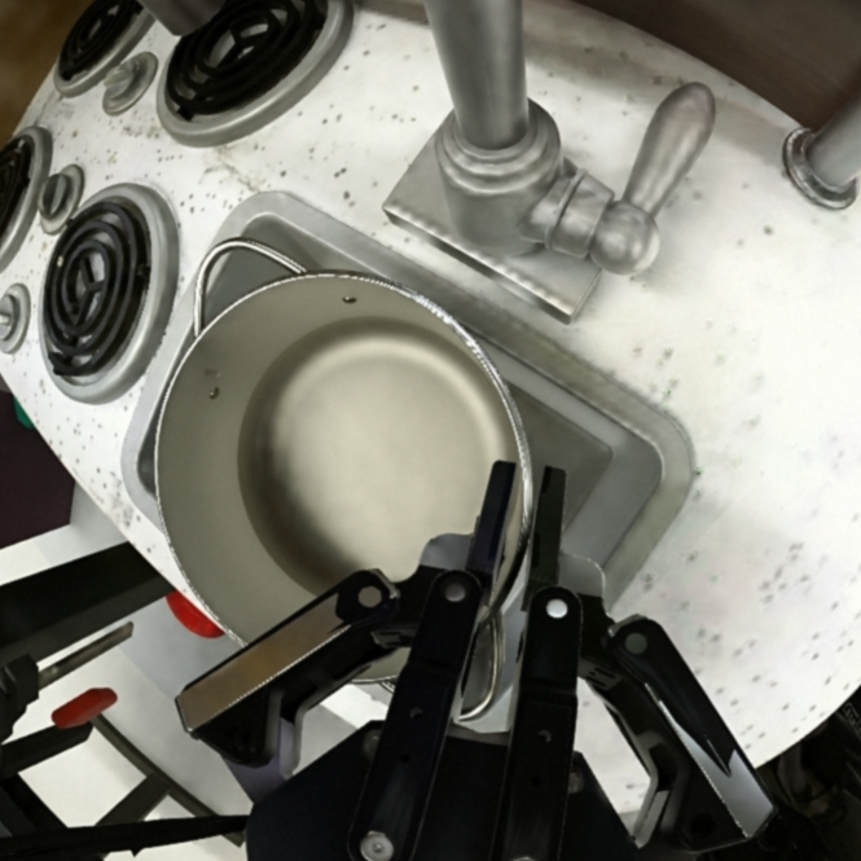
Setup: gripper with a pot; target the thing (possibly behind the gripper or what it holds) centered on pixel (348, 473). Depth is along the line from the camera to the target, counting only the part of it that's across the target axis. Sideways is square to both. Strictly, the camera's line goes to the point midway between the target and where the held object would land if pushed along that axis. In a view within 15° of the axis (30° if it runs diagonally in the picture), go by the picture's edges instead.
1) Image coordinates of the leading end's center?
(377, 466)

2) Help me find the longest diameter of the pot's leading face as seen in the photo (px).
249 px

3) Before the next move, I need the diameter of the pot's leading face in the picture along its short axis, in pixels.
233 px

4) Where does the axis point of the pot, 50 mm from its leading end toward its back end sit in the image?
(324, 483)

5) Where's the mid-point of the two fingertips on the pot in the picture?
(526, 485)

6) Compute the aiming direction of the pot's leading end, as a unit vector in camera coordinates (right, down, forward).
[0.12, -0.01, 0.99]

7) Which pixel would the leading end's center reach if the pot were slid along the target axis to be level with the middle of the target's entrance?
(381, 464)

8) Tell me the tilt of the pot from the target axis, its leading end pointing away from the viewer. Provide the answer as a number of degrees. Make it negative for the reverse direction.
0

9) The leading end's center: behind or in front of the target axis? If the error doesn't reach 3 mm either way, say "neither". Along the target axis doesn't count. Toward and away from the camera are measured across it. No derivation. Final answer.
In front

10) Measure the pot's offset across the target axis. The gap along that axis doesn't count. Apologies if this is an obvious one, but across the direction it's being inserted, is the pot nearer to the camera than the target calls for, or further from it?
nearer
